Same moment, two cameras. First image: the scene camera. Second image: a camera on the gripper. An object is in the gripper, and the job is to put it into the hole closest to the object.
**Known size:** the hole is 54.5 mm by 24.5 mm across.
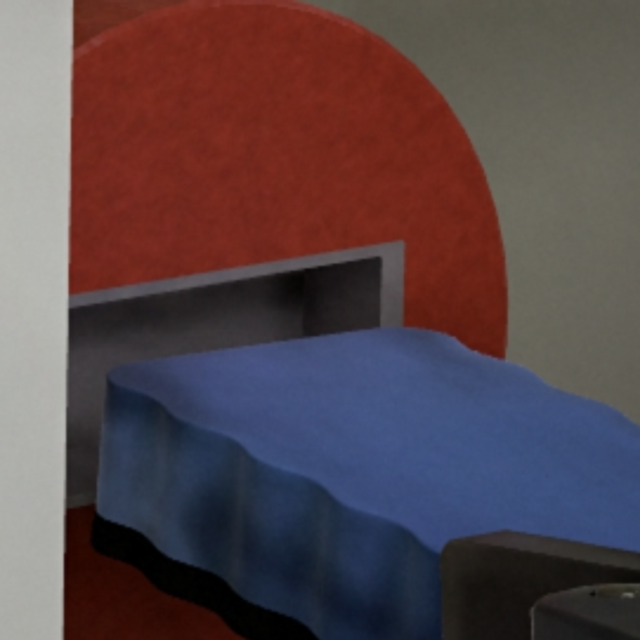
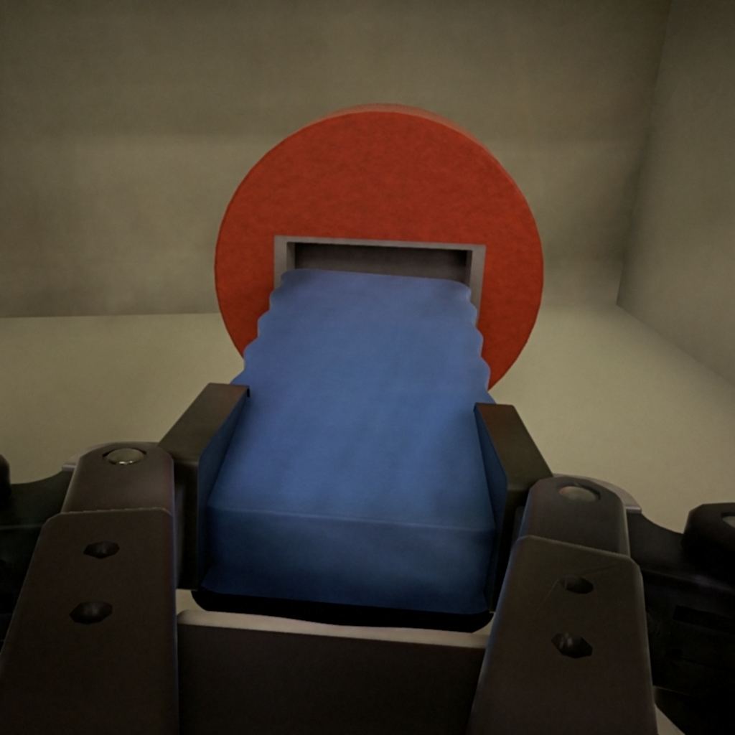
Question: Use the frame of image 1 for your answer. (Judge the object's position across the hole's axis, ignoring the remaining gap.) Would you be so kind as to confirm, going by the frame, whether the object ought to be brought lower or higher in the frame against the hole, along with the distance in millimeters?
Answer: Higher, 4.0 mm
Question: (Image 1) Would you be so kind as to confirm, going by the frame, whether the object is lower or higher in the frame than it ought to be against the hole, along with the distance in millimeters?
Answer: Lower, 4.0 mm
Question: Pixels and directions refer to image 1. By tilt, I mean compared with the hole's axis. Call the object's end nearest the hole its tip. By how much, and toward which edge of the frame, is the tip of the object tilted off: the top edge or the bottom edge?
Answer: 3° toward the top edge
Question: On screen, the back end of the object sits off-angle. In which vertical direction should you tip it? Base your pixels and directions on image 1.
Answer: Up
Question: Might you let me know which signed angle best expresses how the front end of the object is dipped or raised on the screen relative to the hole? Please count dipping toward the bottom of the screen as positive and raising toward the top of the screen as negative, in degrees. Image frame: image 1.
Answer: -3°
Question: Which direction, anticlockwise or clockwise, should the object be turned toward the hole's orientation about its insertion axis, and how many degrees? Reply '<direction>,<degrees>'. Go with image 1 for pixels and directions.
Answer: anticlockwise,2
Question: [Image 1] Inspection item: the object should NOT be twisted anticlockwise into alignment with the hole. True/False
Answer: False
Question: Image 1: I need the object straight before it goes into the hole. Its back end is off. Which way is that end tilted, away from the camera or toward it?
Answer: Away from the camera.
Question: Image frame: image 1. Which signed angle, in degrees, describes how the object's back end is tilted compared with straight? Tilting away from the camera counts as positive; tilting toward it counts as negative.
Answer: +2°
